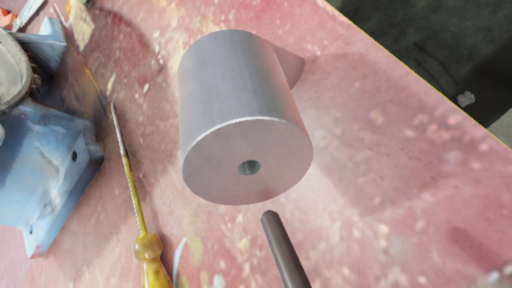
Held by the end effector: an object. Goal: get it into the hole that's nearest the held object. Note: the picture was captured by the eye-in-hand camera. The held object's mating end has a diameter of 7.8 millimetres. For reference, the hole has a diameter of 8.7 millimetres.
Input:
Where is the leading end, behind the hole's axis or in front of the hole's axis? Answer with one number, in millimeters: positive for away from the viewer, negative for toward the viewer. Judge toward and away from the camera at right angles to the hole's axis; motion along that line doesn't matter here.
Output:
4.3
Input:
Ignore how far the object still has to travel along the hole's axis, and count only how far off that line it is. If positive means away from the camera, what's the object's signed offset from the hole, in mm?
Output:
+4.3 mm
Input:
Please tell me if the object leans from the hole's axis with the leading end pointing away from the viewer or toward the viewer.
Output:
away
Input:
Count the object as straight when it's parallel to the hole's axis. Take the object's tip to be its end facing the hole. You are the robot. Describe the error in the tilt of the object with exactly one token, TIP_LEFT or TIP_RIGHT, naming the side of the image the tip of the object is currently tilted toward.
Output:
TIP_LEFT
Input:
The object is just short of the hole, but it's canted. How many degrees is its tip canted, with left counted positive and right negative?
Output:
+8°
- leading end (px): (267, 213)
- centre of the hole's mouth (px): (249, 168)
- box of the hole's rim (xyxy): [237, 160, 260, 175]
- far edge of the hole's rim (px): (250, 175)
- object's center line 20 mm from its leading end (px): (289, 266)
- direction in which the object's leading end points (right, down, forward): [-0.30, -0.65, 0.69]
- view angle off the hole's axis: 51 degrees
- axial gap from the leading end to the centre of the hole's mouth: 17.8 mm
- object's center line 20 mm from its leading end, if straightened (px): (280, 270)
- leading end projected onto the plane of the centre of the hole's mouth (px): (258, 173)
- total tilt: 8 degrees
